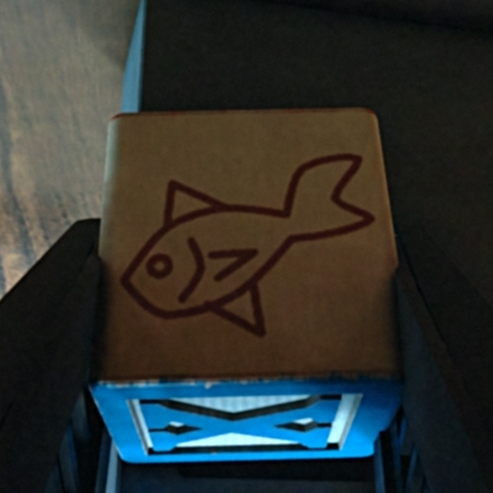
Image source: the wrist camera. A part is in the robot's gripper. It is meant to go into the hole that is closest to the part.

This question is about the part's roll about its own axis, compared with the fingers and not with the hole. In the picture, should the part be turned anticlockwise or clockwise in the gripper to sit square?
clockwise

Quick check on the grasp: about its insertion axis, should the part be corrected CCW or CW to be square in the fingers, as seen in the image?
CW

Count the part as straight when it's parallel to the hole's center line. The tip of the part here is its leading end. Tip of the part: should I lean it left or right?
Left.

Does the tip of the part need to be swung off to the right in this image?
No.

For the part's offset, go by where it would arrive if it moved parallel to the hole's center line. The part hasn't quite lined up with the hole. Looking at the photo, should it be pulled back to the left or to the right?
It should be pulled back to the right.

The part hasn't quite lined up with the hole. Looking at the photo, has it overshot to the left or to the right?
It has overshot to the left.

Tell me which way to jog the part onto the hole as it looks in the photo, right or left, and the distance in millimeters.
Right, 8.1 millimeters
